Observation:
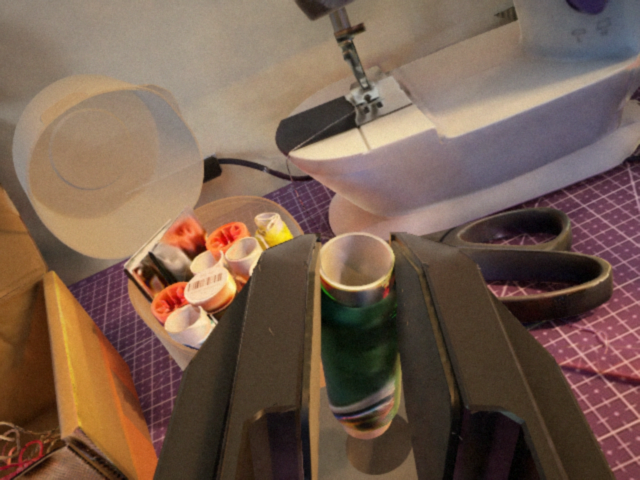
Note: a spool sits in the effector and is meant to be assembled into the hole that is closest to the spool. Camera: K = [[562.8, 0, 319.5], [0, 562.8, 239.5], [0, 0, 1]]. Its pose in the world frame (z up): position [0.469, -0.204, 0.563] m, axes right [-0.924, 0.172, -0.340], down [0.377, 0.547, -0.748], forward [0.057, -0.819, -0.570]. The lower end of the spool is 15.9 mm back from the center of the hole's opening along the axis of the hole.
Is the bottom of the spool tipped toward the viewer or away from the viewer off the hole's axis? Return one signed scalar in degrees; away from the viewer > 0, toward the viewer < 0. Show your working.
Bottom at (365, 413)
50 mm back along its center line: (356, 281)
If it were straight, that would be at (287, 263)
The difference has a component of 38.5 px toward the viewer
At about 3.34 px/mm, that's 38.5 / 3.34 = 11.5 mm
Its top leans asin(11.5 / 50) = 13° that way, so its bottom points away from the viewer
Final answer: 13

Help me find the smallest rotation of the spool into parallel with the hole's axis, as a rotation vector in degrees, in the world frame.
[12, 13, 0]

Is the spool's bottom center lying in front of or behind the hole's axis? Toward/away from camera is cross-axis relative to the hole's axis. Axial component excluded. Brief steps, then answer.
Bottom at (365, 413), hole at (378, 441)
Gap along the axis ≈ 15.9 mm
Pushed straight in, it lands at (383, 448)
Its miss has a component of 7.9 px toward the viewer
Scale that way ≈ 3.38 px/mm
Offset = 7.9 / 3.38 = 2.3 mm
Final answer: in front

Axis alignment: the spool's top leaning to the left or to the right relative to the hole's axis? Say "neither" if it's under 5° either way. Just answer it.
right

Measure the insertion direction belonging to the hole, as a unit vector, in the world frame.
[0.00, 0.00, -1.00]

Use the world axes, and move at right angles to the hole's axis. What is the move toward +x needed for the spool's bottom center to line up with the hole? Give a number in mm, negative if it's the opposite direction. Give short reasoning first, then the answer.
Move to the right ≈ -0.3 mm, along [-0.99, -0.16, 0.00]
Move away from the viewer ≈ 2.3 mm, along [0.16, -0.99, 0.00]
x: -0.3 × -0.99 + 2.3 × 0.16 = 0.7 mm
Final answer: 0.7

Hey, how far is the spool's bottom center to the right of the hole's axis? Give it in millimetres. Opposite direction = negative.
0.3

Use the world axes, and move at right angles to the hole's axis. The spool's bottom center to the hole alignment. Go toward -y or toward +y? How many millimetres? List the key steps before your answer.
Move to the right ≈ -0.3 mm, along [-0.99, -0.16, 0.00]
Move away from the viewer ≈ 2.3 mm, along [0.16, -0.99, 0.00]
y: -0.3 × -0.16 + 2.3 × -0.99 = -2.2 mm
Final answer: 2.2 mm -y
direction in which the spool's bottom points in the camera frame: [0.09, 0.69, 0.72]
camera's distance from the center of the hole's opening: 15.7 cm
